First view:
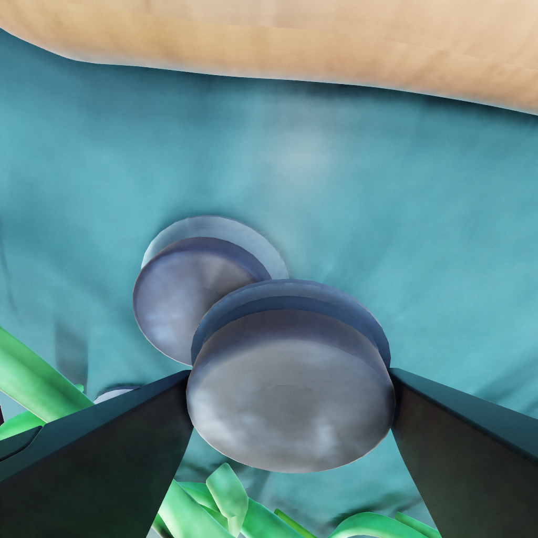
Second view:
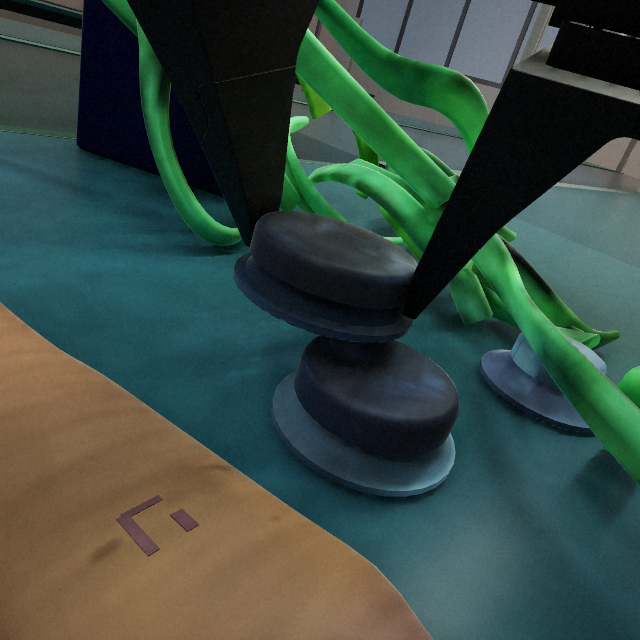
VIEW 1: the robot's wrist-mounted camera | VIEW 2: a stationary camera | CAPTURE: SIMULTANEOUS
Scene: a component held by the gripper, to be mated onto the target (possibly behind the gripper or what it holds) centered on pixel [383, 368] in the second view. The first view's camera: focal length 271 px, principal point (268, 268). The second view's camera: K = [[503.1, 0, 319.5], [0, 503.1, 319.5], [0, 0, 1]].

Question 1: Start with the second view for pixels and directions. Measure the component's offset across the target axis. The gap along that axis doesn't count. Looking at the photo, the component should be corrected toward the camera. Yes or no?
Yes

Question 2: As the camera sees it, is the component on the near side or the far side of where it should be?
the far side

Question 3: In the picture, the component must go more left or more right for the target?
More right

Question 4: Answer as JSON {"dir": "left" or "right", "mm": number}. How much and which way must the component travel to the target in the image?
{"dir": "right", "mm": 24}

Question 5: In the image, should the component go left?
No
